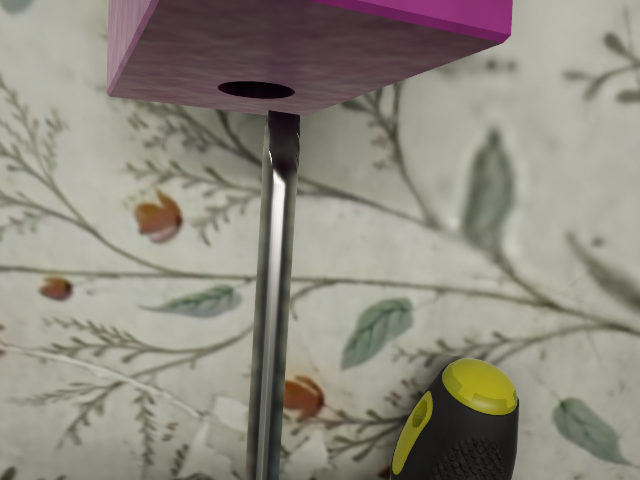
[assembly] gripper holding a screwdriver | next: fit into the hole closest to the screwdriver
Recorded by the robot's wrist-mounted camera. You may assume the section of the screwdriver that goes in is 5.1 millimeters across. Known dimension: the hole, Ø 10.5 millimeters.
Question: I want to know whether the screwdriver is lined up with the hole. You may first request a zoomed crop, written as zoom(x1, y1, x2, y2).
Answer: zoom(170, 0, 470, 300)
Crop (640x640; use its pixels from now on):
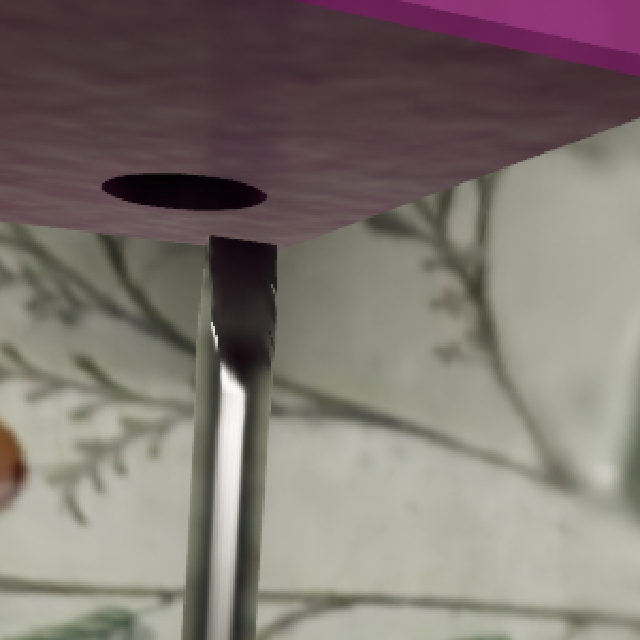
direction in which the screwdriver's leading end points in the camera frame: [0.06, -1.00, -0.02]
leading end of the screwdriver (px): (242, 240)
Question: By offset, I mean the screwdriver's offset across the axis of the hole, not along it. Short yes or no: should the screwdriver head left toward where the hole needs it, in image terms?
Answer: Yes
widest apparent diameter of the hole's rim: 165 px
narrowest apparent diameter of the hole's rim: 36 px
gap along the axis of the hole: 2.7 mm
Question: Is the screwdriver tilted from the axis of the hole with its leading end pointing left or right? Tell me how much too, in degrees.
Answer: right, 1.3°
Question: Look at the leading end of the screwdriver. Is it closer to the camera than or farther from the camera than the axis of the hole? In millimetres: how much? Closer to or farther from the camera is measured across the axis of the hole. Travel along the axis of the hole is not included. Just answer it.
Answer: farther, 0.5 mm
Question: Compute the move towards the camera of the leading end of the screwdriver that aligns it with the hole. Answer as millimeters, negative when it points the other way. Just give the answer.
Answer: 0.5
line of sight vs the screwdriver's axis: 78.8°
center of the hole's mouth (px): (184, 193)
